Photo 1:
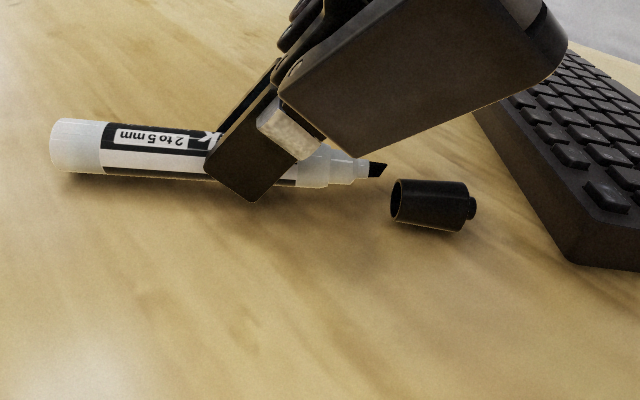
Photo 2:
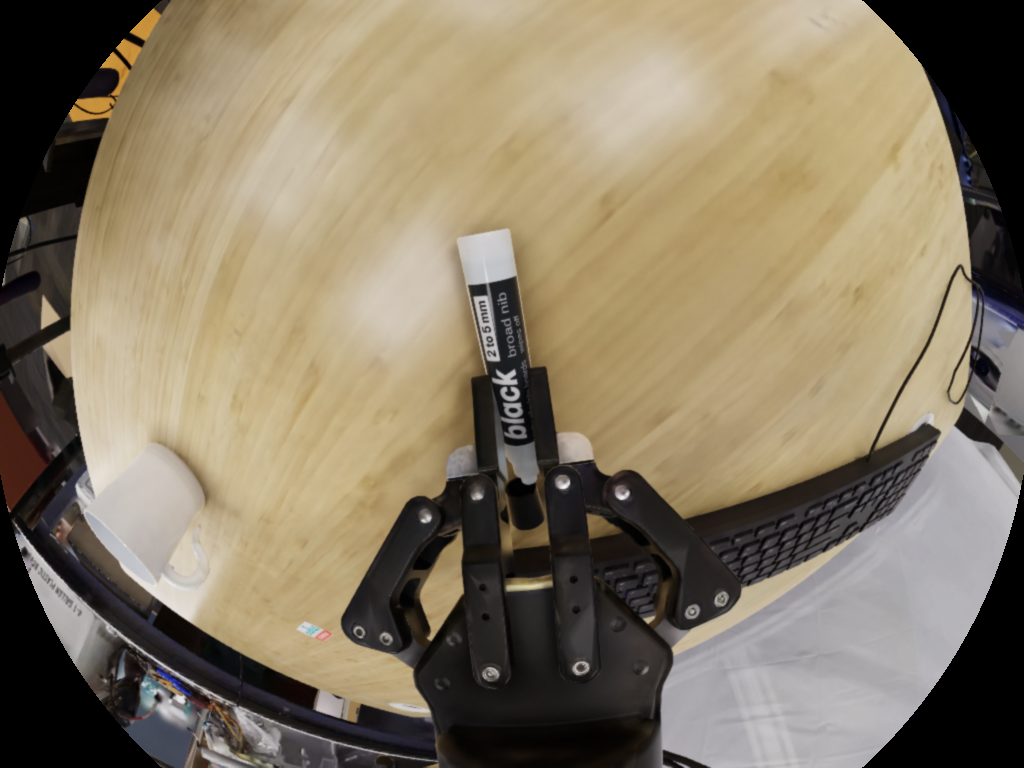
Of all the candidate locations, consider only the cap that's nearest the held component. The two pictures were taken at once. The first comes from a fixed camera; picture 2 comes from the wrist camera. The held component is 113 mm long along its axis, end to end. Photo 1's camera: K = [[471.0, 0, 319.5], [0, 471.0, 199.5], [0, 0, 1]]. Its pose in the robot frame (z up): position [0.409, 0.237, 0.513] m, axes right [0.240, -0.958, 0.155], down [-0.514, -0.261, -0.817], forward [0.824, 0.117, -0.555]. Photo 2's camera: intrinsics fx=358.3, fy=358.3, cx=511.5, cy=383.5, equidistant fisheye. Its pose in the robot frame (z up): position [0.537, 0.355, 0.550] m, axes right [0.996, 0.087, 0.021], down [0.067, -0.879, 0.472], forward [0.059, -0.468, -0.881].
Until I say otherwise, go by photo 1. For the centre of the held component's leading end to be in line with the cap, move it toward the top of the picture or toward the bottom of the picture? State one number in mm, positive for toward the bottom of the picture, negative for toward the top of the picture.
11
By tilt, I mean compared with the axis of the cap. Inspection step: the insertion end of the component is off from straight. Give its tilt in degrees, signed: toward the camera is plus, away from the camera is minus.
2.4°
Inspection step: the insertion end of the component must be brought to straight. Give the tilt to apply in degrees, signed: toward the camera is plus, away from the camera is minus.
-2.4°
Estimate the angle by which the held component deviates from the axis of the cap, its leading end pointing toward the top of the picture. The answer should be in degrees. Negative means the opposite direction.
2.5
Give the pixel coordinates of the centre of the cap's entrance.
[395, 199]
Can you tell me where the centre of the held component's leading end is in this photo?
[386, 168]
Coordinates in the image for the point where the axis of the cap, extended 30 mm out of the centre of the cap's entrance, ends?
[313, 189]
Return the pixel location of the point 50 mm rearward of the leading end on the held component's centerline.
[246, 157]
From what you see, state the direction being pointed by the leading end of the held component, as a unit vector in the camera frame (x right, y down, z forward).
[1.00, 0.08, 0.06]
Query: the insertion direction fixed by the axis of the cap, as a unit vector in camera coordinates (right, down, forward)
[0.99, 0.12, 0.11]
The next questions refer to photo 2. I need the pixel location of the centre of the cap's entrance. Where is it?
[520, 487]
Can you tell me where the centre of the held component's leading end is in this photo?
[531, 491]
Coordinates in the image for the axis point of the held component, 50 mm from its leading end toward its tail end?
[514, 397]
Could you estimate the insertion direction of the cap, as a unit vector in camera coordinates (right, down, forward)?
[0.18, 0.87, 0.47]
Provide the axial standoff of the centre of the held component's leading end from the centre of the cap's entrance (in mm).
5 mm
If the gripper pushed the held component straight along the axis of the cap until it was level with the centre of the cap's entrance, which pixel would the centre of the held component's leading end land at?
[533, 498]
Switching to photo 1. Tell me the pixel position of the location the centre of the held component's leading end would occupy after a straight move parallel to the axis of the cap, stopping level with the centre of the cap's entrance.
[399, 169]
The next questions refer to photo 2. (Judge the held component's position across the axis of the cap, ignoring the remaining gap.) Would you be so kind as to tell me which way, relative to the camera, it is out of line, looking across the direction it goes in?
Toward the camera
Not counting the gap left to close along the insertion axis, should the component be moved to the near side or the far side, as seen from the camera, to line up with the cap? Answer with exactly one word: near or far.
far
